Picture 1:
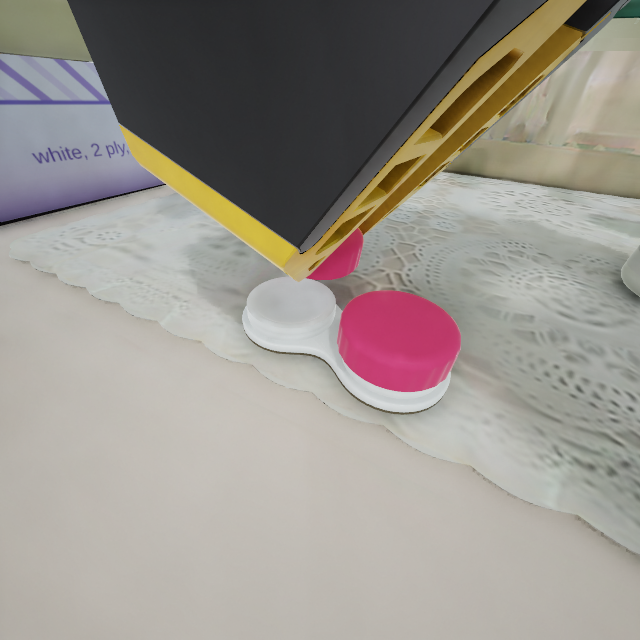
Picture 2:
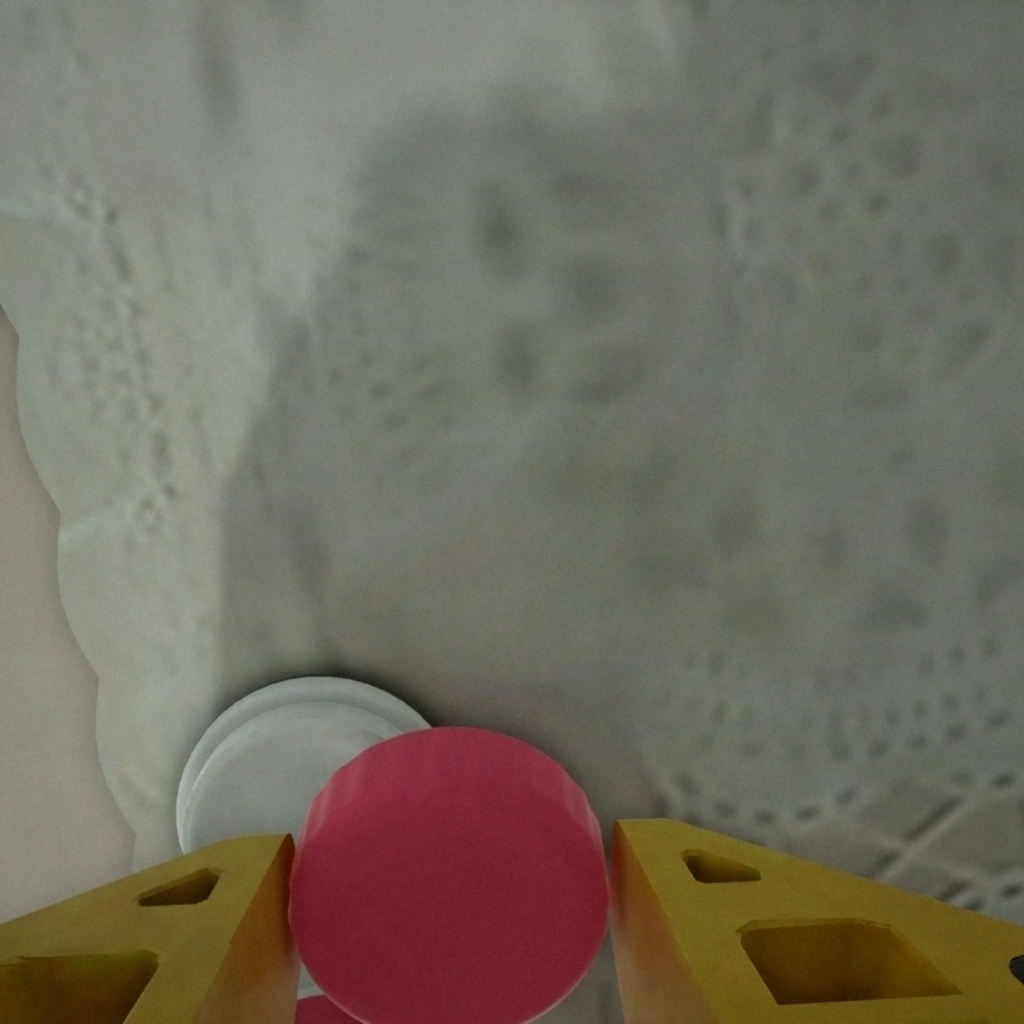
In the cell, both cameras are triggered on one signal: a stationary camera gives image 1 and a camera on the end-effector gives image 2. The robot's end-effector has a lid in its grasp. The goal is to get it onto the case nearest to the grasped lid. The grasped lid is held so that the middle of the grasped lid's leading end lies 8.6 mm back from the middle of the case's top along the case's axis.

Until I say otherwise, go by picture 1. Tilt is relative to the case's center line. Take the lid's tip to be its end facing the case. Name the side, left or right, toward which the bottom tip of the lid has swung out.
left

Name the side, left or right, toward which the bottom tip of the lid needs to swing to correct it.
right

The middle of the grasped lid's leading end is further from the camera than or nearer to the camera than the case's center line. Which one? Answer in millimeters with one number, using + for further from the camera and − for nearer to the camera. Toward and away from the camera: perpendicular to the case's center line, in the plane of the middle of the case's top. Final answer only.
+12

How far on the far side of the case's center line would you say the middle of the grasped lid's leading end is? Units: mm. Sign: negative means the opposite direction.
+12

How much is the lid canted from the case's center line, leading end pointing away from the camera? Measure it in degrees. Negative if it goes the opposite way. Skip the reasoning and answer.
+5

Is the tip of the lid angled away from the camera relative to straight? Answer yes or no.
yes

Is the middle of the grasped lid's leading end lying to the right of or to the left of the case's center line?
right
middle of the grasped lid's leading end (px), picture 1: (314, 253)
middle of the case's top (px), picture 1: (291, 298)
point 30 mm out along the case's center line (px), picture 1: (288, 190)
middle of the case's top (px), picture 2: (312, 842)
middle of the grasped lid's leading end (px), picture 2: (450, 859)
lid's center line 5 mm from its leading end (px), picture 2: (450, 894)
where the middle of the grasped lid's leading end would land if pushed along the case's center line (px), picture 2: (450, 816)
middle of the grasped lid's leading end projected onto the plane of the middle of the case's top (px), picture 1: (313, 277)

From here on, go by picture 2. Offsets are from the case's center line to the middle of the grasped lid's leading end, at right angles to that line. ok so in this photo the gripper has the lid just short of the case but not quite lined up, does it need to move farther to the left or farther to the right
farther to the left

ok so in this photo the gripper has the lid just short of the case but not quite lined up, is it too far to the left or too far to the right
too far to the right

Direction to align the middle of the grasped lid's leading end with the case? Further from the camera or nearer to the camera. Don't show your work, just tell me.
further
